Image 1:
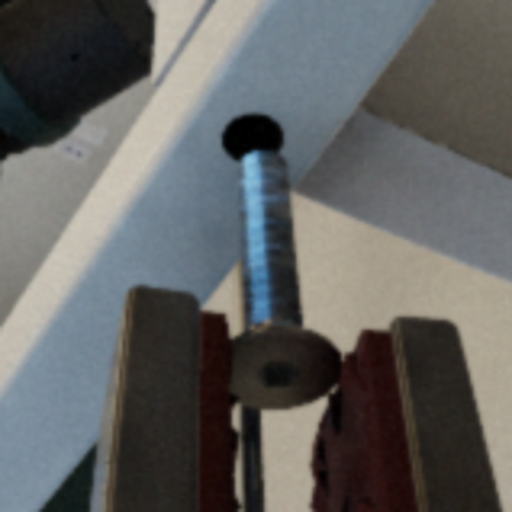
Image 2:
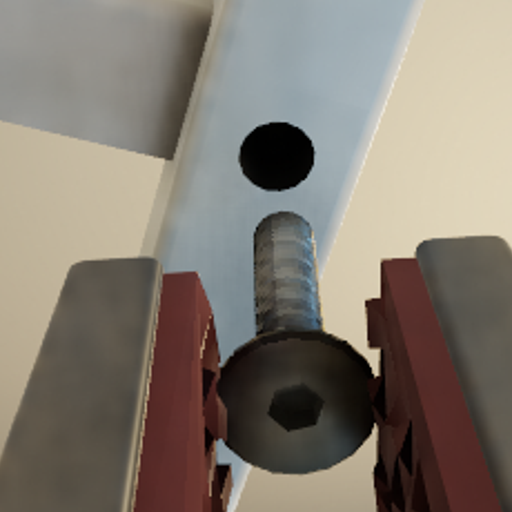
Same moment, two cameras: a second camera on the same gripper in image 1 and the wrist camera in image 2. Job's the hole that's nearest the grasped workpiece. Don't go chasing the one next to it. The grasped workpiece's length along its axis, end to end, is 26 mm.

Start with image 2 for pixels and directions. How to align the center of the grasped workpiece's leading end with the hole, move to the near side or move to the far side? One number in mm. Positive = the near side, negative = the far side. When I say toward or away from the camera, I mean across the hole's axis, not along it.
3
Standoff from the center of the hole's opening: 9 mm
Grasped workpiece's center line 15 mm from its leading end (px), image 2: (289, 324)
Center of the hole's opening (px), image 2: (276, 157)
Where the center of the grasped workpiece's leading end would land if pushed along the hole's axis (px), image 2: (278, 185)
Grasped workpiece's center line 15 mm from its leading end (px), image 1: (270, 277)
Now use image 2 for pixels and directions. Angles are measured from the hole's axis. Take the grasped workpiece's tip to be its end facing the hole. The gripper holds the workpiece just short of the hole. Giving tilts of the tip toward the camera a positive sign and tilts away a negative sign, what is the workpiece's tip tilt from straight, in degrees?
-6°
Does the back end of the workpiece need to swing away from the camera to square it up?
Yes
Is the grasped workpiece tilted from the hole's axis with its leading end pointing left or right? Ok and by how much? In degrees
Right, 1°
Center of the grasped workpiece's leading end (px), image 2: (283, 236)
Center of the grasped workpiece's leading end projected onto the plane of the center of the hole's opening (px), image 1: (258, 117)
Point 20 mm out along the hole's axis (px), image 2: (289, 282)
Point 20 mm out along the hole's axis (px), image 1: (262, 261)
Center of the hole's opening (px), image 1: (252, 138)
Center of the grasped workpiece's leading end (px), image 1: (262, 165)
